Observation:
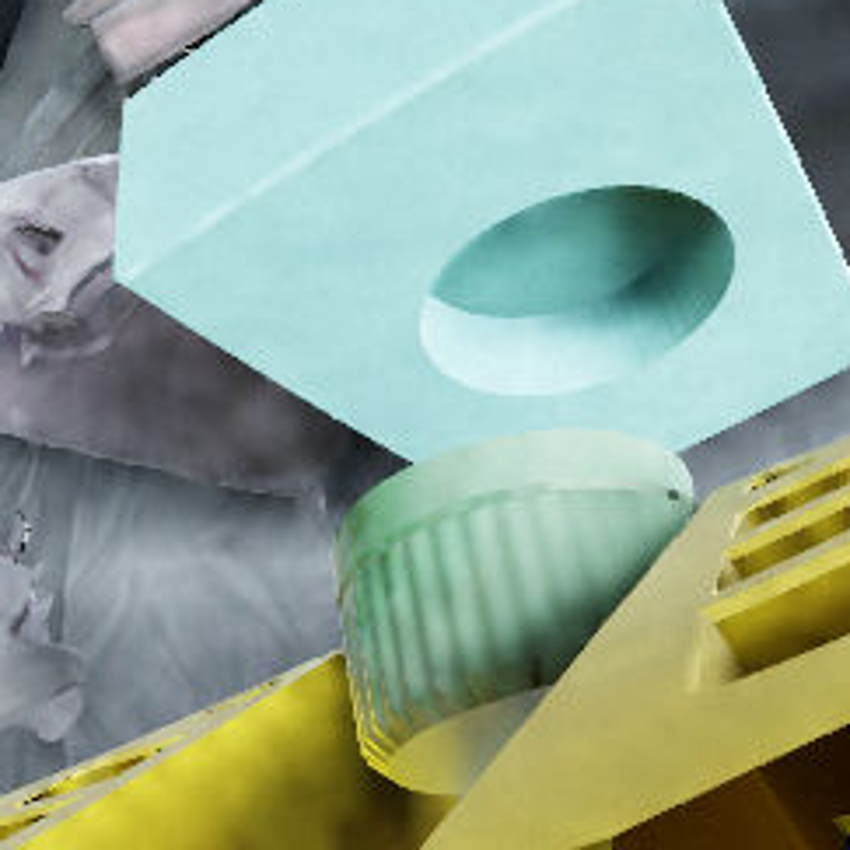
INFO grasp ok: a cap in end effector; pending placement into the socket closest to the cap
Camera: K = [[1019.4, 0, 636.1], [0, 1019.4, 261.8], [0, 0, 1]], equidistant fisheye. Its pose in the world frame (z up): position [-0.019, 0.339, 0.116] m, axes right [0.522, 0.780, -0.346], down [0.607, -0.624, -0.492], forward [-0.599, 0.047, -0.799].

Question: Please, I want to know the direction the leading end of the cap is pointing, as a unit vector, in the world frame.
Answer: [-0.96, 0.26, -0.07]
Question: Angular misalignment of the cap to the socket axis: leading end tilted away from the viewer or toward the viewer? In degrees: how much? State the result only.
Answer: Away, 4°
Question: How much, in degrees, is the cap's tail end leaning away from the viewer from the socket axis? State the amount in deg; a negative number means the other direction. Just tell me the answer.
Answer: -4
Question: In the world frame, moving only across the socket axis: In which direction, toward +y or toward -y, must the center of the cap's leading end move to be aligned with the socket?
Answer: +y
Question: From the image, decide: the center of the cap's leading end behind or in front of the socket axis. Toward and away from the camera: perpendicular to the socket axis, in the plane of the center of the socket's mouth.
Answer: In front
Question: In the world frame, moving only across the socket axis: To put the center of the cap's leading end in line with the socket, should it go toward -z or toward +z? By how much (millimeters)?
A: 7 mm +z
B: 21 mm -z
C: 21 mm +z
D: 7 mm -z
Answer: D
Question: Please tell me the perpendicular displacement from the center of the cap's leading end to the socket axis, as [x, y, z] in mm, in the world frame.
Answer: [2.5, 9.4, -6.8]
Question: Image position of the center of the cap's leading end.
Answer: [514, 535]
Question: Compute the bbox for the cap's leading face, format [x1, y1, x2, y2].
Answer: [331, 428, 690, 615]
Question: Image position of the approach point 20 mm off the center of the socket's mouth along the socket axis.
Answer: [648, 490]
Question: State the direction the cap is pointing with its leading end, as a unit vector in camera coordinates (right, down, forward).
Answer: [-0.28, -0.71, 0.64]
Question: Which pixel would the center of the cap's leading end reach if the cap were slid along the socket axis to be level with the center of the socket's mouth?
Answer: [456, 314]
